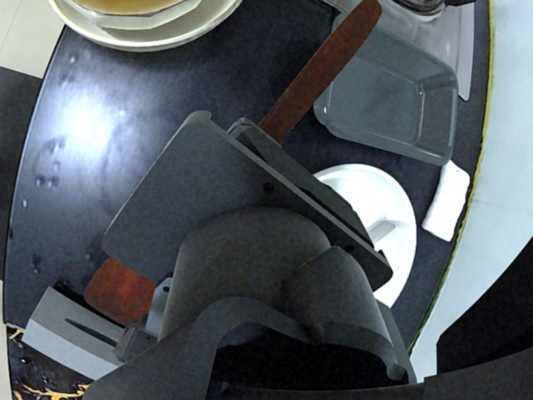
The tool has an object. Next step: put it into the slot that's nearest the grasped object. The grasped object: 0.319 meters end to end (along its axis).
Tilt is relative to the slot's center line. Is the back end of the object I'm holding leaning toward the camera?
No.
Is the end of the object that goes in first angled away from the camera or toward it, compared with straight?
toward
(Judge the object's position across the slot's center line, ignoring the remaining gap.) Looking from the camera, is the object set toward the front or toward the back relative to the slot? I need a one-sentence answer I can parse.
It is set toward the back.
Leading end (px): (116, 321)
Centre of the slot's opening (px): (105, 338)
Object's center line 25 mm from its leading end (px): (129, 305)
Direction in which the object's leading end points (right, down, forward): [-0.63, 0.77, 0.14]
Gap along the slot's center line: 19.1 mm
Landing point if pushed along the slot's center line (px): (108, 330)
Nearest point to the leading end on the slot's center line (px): (113, 328)
